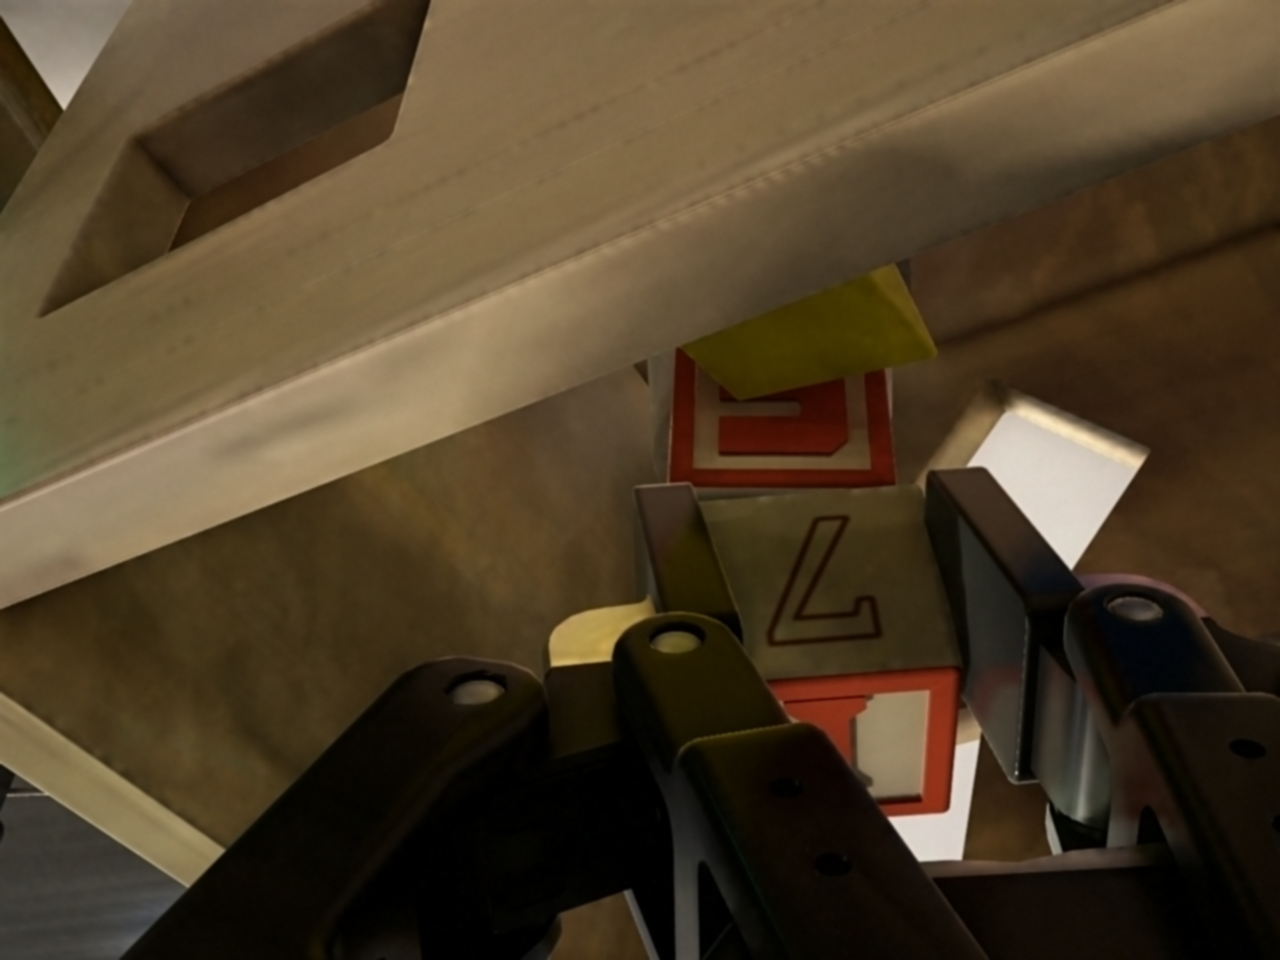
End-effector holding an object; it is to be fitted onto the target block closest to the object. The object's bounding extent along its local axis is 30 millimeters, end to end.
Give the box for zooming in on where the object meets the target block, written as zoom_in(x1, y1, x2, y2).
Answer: zoom_in(490, 340, 1040, 890)
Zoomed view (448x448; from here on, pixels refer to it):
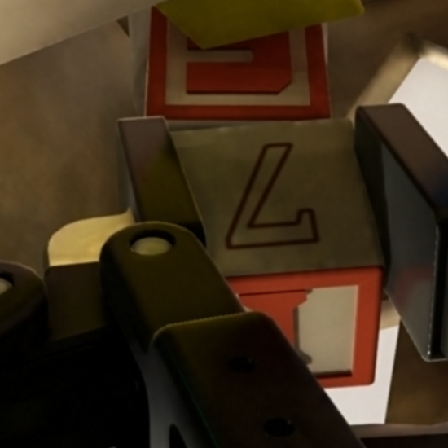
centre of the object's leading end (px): [257, 186]
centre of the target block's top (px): [235, 181]
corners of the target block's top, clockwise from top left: [143, 118], [333, 119], [319, 238], [149, 236]
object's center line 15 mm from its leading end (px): [266, 257]
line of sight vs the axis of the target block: 49°
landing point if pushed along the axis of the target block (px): [256, 172]
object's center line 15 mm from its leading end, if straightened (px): [259, 259]

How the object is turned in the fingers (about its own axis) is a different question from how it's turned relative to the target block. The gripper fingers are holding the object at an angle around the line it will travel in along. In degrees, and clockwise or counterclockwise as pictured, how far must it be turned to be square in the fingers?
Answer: 6 degrees, clockwise

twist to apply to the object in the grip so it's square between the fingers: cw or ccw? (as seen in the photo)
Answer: cw

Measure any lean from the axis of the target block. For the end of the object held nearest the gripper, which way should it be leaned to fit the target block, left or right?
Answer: left

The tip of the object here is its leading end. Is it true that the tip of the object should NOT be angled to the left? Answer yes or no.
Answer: yes

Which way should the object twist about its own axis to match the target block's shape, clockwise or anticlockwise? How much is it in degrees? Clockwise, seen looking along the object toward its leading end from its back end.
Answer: 3° clockwise

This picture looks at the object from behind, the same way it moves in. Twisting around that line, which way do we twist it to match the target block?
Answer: Clockwise.

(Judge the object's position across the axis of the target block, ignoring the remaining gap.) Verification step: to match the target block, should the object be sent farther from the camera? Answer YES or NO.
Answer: YES

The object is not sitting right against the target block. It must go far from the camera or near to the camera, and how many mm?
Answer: Far from the camera, by 2 mm.

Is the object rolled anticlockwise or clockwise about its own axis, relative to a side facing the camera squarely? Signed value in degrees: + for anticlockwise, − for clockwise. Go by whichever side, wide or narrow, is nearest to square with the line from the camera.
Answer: -4

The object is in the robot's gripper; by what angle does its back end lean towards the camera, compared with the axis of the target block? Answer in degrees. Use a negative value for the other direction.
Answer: 1

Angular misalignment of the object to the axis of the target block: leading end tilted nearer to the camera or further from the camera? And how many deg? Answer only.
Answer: 1° further
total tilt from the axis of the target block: 4°
